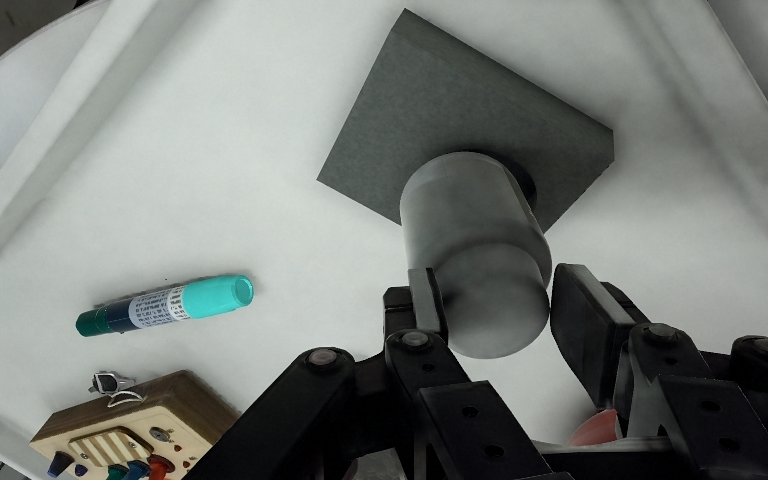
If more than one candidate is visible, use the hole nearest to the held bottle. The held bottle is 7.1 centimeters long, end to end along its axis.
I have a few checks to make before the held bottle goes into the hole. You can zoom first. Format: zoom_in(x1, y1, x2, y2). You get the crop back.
zoom_in(300, 70, 710, 480)
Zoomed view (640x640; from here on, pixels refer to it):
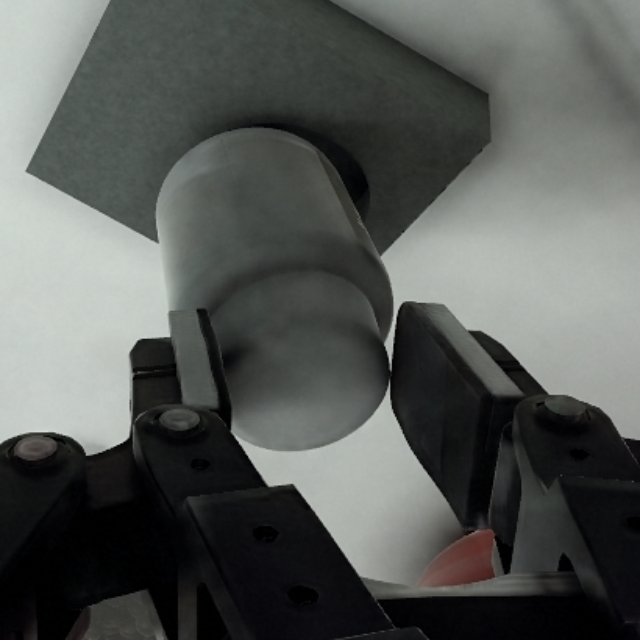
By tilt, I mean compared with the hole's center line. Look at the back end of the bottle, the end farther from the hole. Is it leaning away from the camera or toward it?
Toward it
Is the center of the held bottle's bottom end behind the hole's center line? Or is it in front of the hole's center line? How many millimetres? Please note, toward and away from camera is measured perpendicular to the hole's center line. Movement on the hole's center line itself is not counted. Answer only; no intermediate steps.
3 mm in front
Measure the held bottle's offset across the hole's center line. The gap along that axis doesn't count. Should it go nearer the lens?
No
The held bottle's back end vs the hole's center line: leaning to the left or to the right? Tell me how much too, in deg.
15° right
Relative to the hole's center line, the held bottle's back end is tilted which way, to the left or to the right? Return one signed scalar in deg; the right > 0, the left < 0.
15
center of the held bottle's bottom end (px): (247, 206)
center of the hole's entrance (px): (276, 196)
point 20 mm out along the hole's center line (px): (264, 246)
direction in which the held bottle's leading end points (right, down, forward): [-0.03, -0.49, 0.87]
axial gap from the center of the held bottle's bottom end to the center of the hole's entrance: 10 mm
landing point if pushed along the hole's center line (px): (254, 181)
